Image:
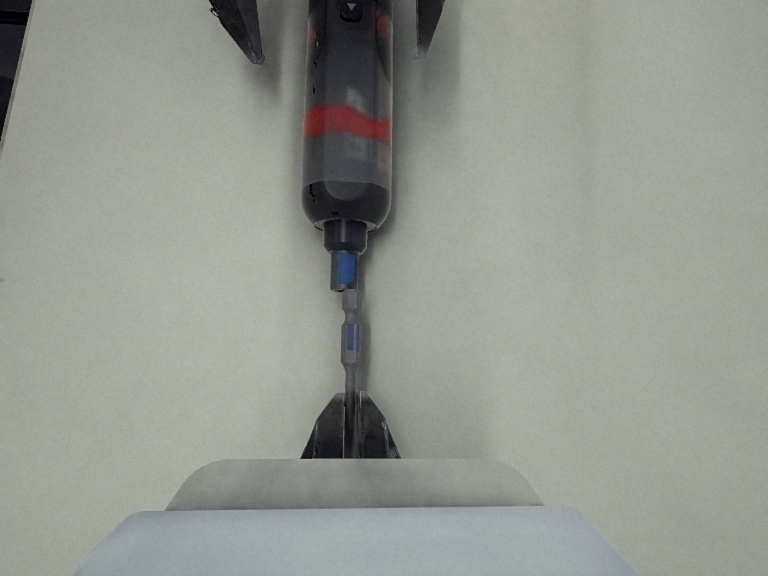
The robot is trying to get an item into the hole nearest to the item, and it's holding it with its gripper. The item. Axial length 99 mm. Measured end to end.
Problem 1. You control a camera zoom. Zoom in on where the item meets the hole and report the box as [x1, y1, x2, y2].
[280, 260, 390, 370]
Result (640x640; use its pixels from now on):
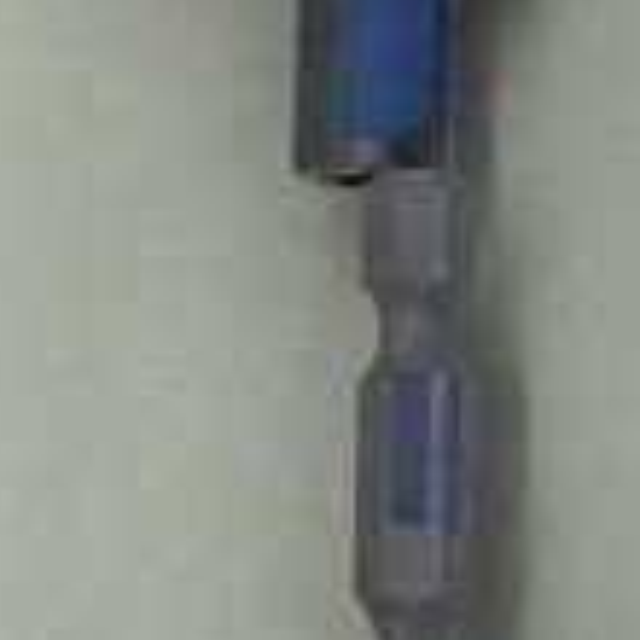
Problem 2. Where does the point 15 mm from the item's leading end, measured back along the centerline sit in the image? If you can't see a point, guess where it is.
(415, 420)
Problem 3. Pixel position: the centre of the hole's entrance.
(372, 181)
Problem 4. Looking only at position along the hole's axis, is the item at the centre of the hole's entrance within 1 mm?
Yes
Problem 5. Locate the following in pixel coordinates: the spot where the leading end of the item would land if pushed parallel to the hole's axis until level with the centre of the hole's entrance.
(421, 169)
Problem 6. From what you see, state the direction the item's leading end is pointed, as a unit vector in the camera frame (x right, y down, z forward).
[0.01, -0.98, 0.18]
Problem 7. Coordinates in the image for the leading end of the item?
(421, 175)
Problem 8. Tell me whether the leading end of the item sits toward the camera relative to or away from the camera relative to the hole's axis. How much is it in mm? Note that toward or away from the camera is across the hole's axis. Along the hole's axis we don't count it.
Hard to tell from this view: somewhere between 10.0 mm toward and 4.0 mm away. A closer look or another angle would help.
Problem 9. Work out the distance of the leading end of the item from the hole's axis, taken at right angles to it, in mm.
7.8
